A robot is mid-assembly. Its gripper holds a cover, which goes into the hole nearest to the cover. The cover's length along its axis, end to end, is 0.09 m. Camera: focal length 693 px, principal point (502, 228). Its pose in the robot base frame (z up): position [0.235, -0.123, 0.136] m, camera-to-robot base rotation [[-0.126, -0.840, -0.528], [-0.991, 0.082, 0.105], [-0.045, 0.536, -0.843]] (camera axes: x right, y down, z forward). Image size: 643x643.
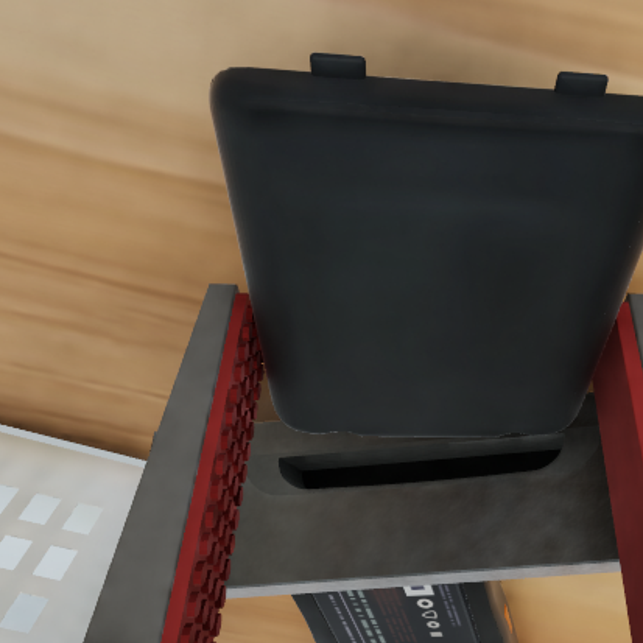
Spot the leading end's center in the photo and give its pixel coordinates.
(429, 426)

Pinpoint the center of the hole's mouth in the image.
(418, 463)

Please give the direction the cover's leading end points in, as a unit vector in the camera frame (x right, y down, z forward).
[-0.12, 0.70, 0.71]

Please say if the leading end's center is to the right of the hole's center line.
Yes

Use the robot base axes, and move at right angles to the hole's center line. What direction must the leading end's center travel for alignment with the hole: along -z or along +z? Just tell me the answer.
+z

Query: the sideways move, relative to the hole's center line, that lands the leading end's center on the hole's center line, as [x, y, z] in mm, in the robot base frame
[-2.5, 4.4, 4.9]

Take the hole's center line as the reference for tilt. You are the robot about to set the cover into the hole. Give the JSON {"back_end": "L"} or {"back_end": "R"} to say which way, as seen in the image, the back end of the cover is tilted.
{"back_end": "R"}

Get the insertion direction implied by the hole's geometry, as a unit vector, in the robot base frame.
[-0.89, 0.00, -0.45]

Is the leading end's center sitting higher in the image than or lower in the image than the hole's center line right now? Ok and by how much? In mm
Higher, 6 mm

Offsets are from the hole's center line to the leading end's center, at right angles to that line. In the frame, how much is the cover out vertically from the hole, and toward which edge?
6 mm, toward the top edge

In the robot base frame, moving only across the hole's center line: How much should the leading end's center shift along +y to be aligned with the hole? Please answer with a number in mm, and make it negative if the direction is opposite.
4

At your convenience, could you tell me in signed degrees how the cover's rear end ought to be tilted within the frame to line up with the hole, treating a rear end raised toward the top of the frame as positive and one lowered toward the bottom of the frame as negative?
-14°

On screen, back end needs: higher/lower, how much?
Lower, 14°
